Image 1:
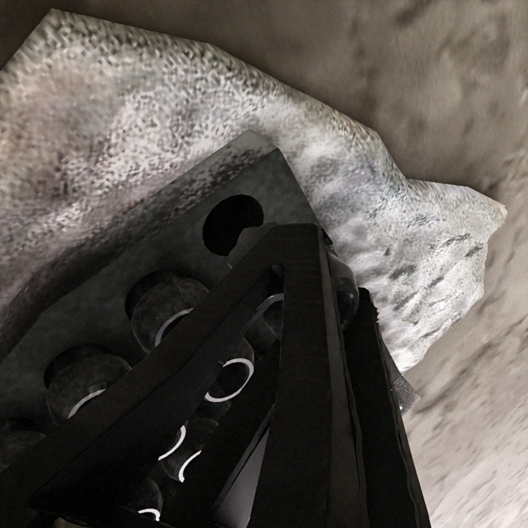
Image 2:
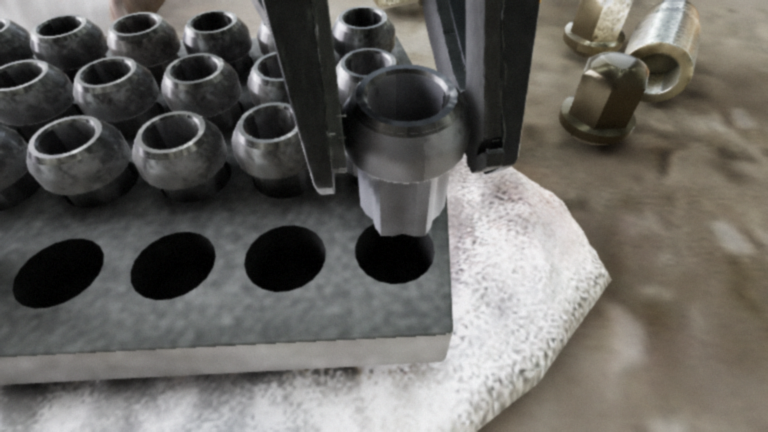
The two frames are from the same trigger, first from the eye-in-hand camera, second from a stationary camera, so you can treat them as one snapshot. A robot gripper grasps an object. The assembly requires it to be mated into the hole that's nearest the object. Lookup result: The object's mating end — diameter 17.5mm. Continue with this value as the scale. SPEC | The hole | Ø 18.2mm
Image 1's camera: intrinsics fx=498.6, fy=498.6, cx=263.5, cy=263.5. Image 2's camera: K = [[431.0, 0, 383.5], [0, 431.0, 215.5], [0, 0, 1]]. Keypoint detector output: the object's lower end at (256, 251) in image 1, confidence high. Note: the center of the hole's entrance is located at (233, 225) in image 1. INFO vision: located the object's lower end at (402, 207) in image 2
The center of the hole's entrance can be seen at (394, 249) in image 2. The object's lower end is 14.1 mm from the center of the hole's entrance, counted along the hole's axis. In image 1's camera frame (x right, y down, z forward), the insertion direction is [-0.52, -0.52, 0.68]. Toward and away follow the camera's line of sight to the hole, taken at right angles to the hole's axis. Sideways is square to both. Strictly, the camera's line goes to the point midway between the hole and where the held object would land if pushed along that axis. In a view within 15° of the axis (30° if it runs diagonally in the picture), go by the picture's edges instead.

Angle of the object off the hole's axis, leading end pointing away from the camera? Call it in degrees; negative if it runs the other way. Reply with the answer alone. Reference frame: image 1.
0

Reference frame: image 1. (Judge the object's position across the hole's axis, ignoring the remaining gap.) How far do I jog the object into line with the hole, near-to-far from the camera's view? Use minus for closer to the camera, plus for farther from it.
+1.7 mm

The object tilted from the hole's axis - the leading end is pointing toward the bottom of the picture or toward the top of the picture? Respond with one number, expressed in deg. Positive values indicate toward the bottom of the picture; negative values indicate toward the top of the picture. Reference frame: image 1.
2

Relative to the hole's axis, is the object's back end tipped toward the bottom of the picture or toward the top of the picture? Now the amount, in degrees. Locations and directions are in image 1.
up, 2 degrees

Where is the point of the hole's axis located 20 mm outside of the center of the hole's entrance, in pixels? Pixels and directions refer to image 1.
(274, 265)

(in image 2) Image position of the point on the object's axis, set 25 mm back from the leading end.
(405, 110)

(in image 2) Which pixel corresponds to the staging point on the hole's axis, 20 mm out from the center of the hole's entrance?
(395, 191)

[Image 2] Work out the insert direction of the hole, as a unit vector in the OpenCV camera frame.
[0.01, 0.64, 0.77]

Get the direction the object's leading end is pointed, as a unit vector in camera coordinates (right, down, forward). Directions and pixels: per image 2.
[0.01, 0.62, 0.79]

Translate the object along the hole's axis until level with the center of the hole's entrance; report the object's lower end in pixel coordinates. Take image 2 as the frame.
(401, 246)

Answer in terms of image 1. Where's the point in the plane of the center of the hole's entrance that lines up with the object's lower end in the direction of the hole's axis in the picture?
(228, 224)
